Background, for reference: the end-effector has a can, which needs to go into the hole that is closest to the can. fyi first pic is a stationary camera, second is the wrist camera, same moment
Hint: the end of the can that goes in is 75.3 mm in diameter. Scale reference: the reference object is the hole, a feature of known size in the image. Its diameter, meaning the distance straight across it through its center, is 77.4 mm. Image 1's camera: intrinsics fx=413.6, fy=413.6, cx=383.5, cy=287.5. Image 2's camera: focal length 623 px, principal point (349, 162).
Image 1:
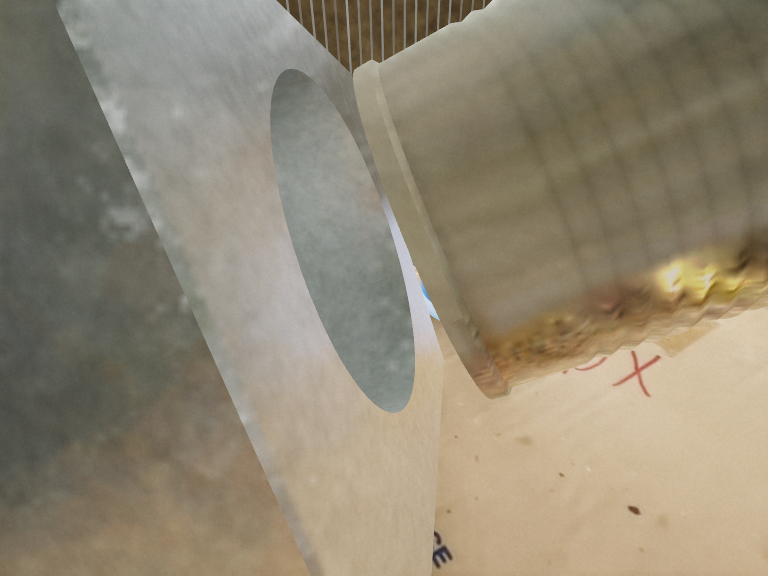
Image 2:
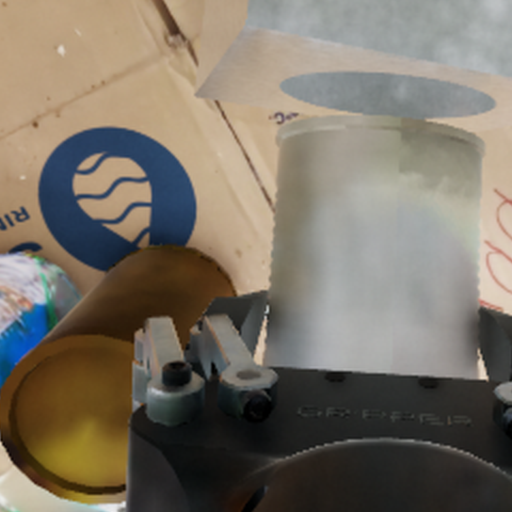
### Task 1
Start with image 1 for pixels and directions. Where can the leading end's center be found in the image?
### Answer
(433, 234)
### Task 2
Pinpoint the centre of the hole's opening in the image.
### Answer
(363, 242)
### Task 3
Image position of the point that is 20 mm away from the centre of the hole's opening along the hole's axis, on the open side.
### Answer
(446, 215)
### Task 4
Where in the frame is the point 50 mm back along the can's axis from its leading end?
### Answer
(673, 131)
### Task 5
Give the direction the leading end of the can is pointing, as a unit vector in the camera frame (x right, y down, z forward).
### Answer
[-0.89, 0.36, 0.27]
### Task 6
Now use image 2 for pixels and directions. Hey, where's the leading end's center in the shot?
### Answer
(379, 142)
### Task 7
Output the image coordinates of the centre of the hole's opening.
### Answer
(386, 98)
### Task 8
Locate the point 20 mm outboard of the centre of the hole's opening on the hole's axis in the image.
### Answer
(381, 153)
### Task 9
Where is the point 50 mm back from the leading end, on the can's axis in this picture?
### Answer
(371, 281)
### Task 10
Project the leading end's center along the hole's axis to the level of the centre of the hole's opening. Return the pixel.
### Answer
(383, 100)
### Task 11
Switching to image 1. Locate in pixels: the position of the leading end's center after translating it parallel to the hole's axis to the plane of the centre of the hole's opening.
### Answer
(367, 255)
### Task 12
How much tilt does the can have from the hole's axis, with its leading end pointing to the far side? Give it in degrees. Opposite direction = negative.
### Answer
1
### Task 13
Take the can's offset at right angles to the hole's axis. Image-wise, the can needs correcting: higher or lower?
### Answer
Higher
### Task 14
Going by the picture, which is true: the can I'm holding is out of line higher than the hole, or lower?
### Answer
lower
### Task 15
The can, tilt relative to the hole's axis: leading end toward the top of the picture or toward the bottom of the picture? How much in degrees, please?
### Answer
Down, 6°
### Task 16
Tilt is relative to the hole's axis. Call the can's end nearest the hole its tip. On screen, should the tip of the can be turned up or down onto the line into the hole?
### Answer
up
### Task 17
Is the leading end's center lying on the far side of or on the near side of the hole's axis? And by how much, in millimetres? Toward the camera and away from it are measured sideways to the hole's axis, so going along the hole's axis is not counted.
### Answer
Far side, 0.7 mm
